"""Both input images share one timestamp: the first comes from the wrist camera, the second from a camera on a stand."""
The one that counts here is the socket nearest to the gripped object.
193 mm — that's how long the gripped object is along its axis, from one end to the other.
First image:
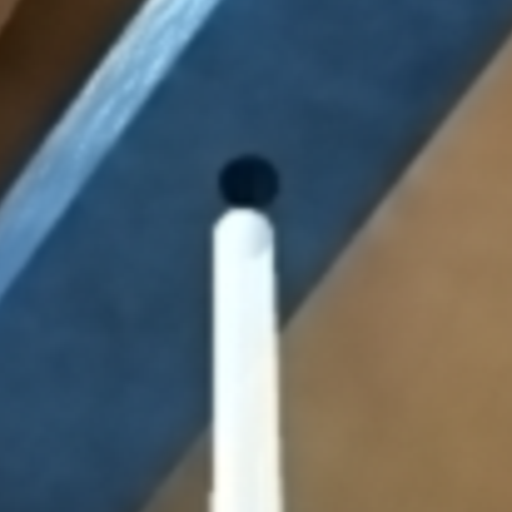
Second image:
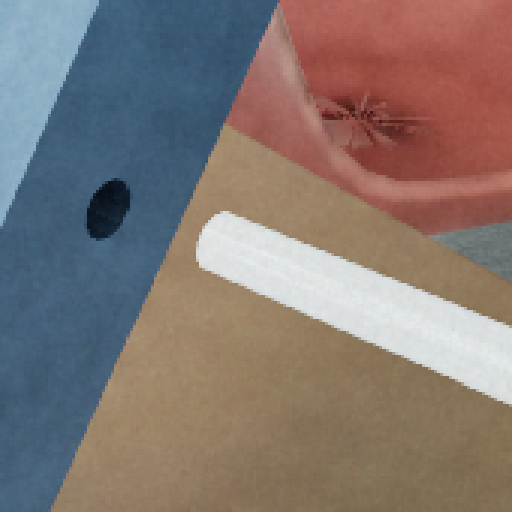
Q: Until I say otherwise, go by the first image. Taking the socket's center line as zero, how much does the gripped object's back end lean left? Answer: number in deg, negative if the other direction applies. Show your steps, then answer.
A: Leading end at x=243, y=235
30 mm back along its center line: x=245, y=401
If it were straight, that would be at x=247, y=405
The difference has a component of 2.0 px left
At about 10.86 px/mm, that's 2.0 / 10.86 = 0.2 mm
Its back end leans asin(0.2 / 30) = 0° that way
Answer: 0
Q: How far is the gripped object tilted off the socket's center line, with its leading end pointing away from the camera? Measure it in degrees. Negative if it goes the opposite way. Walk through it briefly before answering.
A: Leading end at x=243, y=235
30 mm back along its center line: x=245, y=401
If it were straight, that would be at x=247, y=405
The difference has a component of 4.7 px toward the camera
At about 9.4 px/mm, that's 4.7 / 9.4 = 0.5 mm
Its back end leans asin(0.5 / 30) = 1° that way, so its leading end points away from the camera
Answer: 1
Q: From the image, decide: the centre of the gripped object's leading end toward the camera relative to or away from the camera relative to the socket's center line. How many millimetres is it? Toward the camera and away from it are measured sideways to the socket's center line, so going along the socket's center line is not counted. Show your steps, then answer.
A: The first image: leading end at x=243, y=235, socket at x=249, y=182
The second image: leading end at x=216, y=240, socket at x=108, y=209
Let g be the gap along the axis, d the offset away from the first image's camera, and s the offset to the right in the first image
s ≈ -0.7 mm
In the first image it looks 5.2 mm out along the axis: 0.5 g + 0.87 d = 5.2
In the second image it looks 10.6 mm out along the axis: 0.81 g + 0.35 d + 0.48 s = 10.6
Solving: g = 14.5 mm, d = -2.4 mm
Answer: Toward, 2.4 mm
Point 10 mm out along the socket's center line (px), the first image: x=250, y=231
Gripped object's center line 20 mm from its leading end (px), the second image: x=395, y=317
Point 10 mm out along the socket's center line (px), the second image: x=183, y=243
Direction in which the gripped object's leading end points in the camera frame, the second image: [-0.70, -0.36, 0.62]
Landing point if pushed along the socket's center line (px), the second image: x=104, y=191
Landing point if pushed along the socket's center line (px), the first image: x=242, y=163
